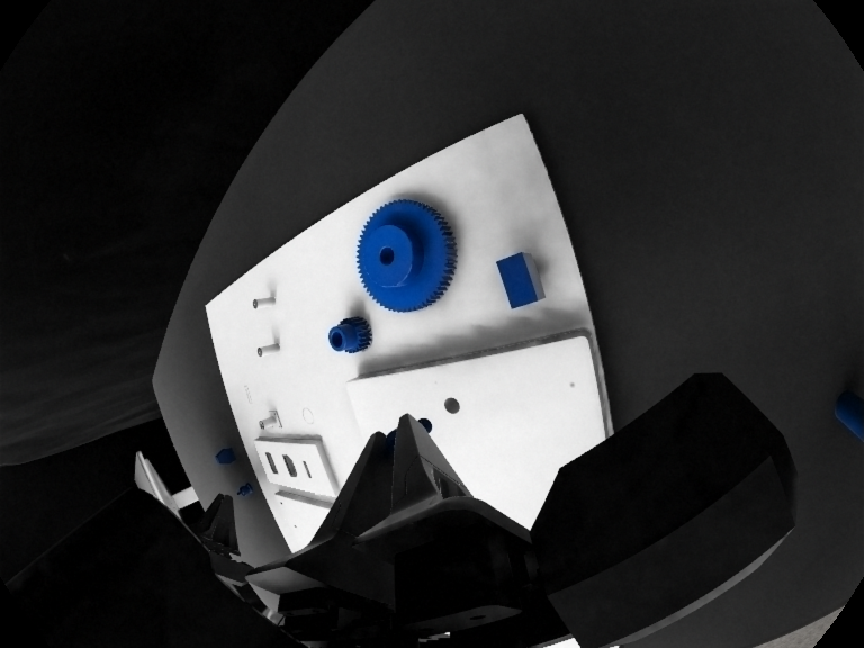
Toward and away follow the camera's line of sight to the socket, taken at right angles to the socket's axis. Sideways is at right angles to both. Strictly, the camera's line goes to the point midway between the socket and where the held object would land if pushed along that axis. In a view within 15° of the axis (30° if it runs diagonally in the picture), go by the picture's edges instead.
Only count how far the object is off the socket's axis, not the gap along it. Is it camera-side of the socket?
No.
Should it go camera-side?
Yes.
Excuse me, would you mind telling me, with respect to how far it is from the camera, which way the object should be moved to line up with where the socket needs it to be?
Nearer the camera
